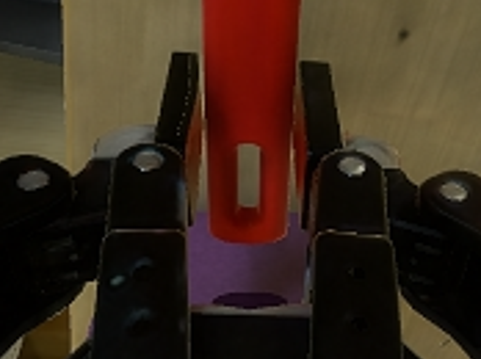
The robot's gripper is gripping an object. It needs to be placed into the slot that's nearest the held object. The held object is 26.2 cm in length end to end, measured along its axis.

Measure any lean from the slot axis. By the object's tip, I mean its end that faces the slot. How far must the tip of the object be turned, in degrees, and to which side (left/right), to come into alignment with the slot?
3 degrees, right

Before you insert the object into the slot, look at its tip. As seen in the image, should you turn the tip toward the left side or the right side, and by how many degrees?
The right side, 3 degrees

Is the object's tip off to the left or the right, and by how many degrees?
The left, 3°
